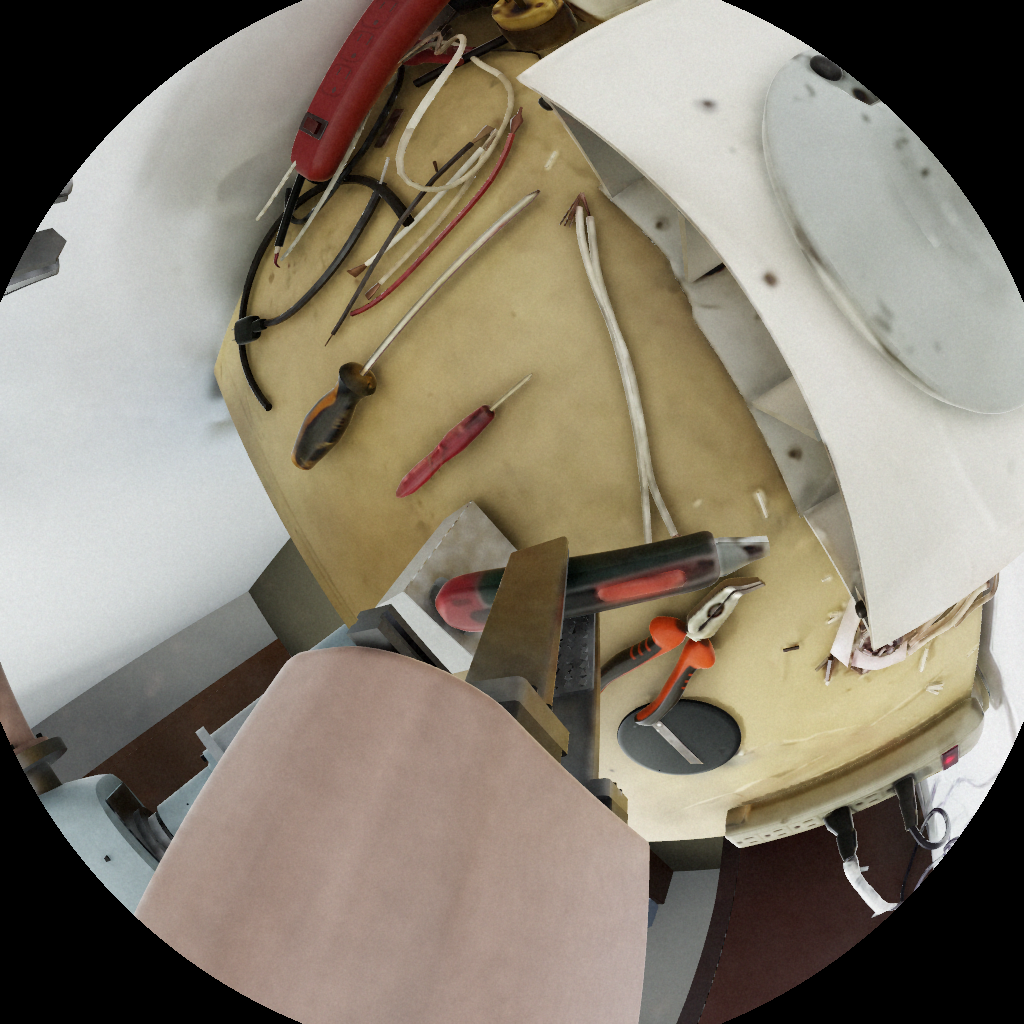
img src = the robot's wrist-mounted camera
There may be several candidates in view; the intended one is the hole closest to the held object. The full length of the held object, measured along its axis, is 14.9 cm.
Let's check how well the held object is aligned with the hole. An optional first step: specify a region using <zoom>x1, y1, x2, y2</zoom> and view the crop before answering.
<zoom>400, 440, 690, 730</zoom>
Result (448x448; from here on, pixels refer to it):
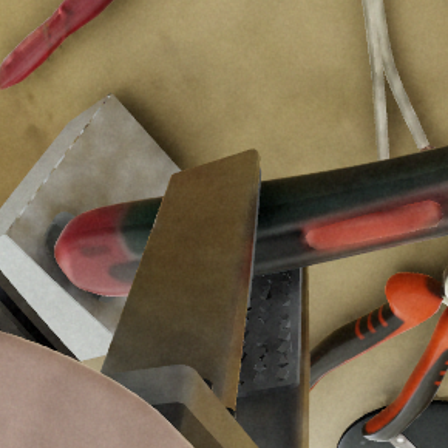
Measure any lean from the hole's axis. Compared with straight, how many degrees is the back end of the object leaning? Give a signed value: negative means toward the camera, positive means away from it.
+7.9°
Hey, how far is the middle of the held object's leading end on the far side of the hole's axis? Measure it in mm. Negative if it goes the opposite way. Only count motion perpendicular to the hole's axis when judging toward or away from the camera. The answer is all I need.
-7.7
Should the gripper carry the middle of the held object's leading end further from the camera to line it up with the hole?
Yes
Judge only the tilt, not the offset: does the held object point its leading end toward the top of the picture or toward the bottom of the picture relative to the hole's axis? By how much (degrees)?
12.5° up
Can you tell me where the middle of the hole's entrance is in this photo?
(85, 257)
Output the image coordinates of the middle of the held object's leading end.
(73, 257)
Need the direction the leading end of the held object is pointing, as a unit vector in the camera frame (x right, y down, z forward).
[-0.86, 0.25, 0.45]
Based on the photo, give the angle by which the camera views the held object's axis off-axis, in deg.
50.5
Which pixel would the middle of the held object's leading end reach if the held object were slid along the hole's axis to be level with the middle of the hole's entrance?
(68, 260)
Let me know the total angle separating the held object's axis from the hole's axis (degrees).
14.7
